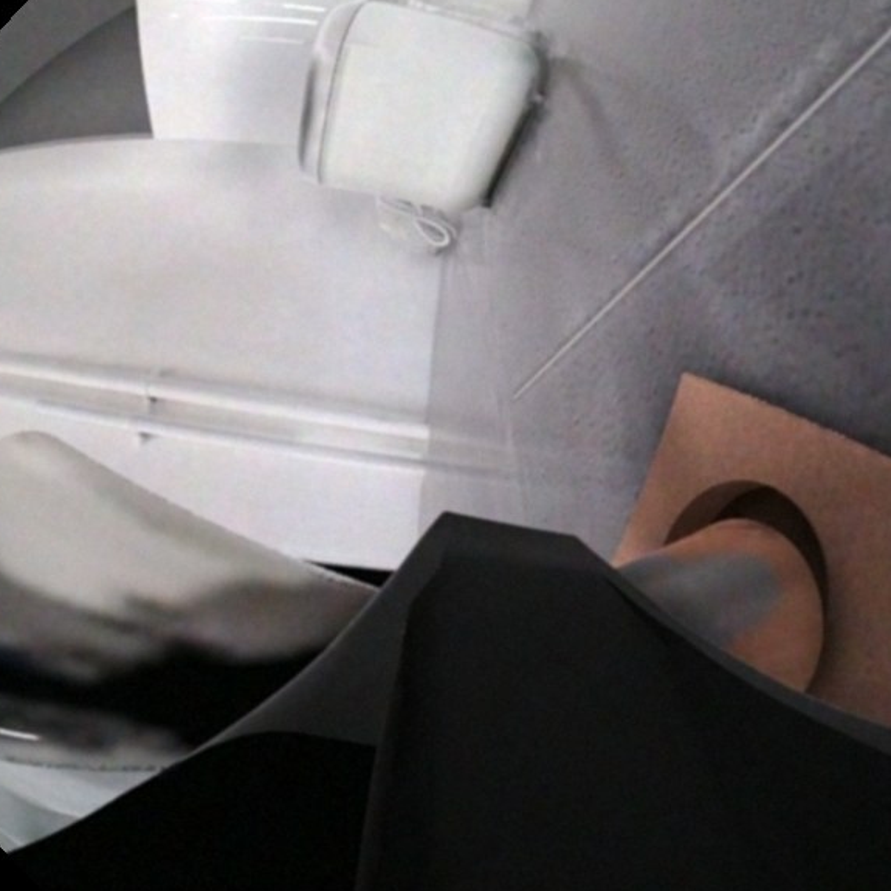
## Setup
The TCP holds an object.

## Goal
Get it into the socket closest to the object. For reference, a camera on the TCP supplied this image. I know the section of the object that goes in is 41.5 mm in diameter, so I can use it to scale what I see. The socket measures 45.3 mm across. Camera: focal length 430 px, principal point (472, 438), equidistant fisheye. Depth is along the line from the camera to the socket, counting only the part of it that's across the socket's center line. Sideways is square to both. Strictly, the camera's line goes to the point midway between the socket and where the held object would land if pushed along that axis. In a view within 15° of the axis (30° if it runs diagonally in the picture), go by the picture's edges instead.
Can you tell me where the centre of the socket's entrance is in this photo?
(728, 594)
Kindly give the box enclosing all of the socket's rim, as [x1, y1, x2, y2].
[654, 480, 827, 705]
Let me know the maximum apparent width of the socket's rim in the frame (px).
225
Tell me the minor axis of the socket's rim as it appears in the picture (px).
173
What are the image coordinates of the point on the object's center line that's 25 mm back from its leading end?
(630, 647)
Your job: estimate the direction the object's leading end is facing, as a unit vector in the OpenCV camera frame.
[0.95, 0.12, 0.28]
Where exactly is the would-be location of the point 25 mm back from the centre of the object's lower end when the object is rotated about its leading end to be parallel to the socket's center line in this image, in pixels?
(633, 643)
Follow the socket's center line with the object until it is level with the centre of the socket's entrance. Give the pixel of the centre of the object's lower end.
(735, 625)
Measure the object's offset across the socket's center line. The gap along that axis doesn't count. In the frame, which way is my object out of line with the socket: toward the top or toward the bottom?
bottom
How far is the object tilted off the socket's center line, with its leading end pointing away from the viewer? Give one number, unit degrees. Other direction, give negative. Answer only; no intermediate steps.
-1
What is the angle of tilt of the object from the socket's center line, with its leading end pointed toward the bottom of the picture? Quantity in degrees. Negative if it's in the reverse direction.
-1
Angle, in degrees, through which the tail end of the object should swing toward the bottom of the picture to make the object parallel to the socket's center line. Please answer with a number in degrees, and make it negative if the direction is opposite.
-1
